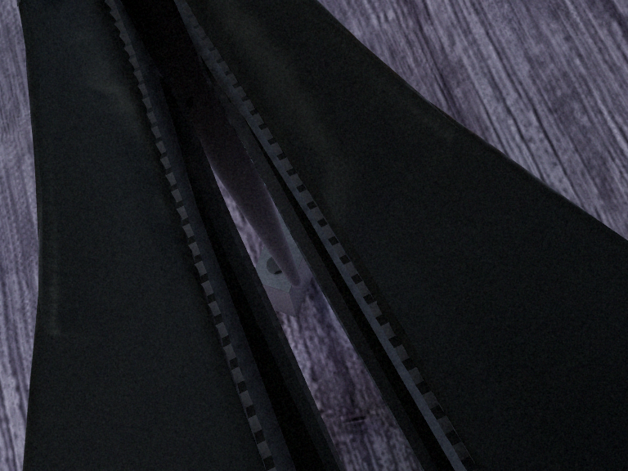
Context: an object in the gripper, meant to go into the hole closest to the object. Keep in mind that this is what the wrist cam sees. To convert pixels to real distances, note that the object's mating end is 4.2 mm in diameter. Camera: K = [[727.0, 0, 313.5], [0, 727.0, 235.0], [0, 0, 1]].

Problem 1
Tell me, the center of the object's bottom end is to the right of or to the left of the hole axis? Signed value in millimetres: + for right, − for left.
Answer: 5.2

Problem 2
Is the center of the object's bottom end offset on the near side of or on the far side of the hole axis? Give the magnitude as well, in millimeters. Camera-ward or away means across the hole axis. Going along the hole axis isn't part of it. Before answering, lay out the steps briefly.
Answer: Lower end at (297, 283), hole at (276, 264)
Gap along the axis ≈ 0.5 mm
Pushed straight in, it lands at (297, 284)
Its miss has a component of 24.7 px to the near side
Scale that way ≈ 2.67 px/mm
Offset = 24.7 / 2.67 = 9.3 mm
Answer: 9.3 mm to the near side

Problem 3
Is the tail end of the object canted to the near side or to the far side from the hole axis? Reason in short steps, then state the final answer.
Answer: If it were straight, the object would be seen about 18° from end-on
It's seen about 9° from end-on
Its tail end leans 18 - 9 = 9° to the near side, so its lower end points to the far side
Answer: Near side

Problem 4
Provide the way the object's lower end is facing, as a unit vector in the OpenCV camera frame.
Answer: [0.05, 0.21, 0.98]

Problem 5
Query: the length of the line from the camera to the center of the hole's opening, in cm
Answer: 25.9 cm

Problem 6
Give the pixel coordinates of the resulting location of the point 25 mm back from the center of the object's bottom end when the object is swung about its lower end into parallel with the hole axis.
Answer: (290, 260)

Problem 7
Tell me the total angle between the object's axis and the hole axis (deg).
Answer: 9
